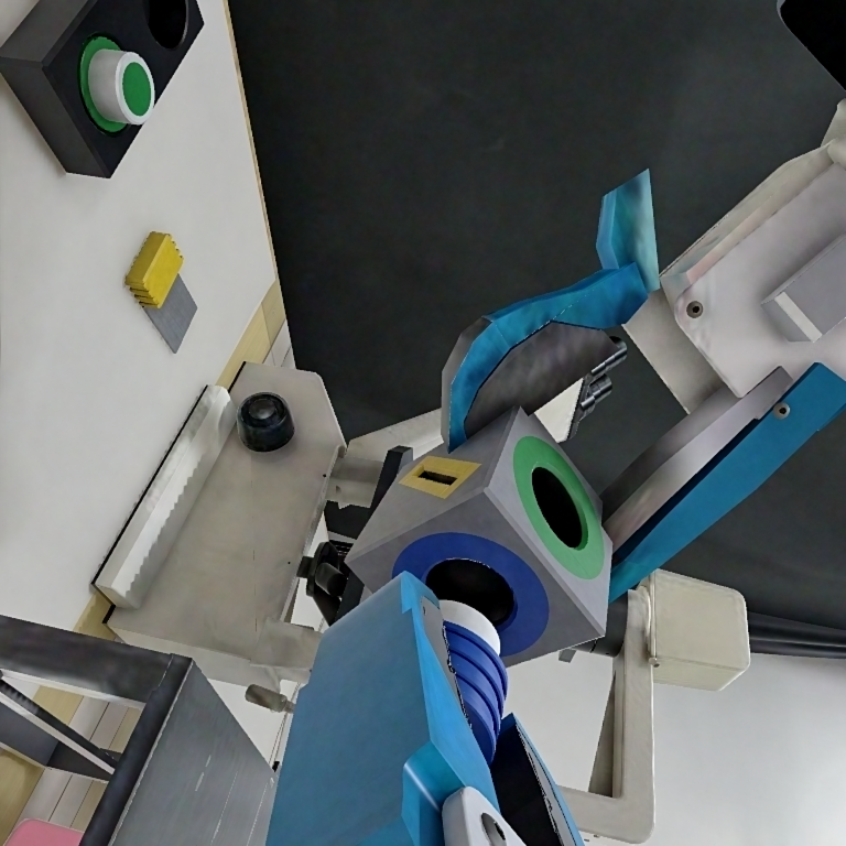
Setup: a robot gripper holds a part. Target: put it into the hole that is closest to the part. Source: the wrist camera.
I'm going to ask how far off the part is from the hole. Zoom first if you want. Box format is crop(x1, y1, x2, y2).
crop(400, 500, 600, 700)
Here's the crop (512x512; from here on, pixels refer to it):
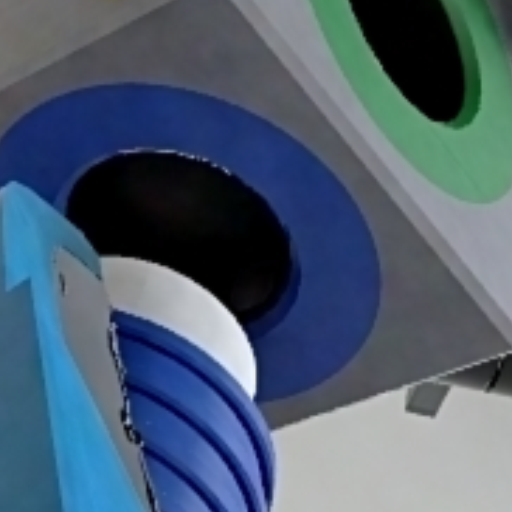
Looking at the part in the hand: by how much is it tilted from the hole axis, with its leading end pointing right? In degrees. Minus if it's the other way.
-1
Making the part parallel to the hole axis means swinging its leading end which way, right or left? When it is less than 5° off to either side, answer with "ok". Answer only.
ok
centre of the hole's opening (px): (173, 251)
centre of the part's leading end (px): (136, 350)
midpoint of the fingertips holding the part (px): (84, 479)
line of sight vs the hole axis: 46°
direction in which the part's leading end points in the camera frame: [0.28, -0.41, 0.87]
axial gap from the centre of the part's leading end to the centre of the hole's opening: 19.0 mm
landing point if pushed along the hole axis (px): (171, 249)
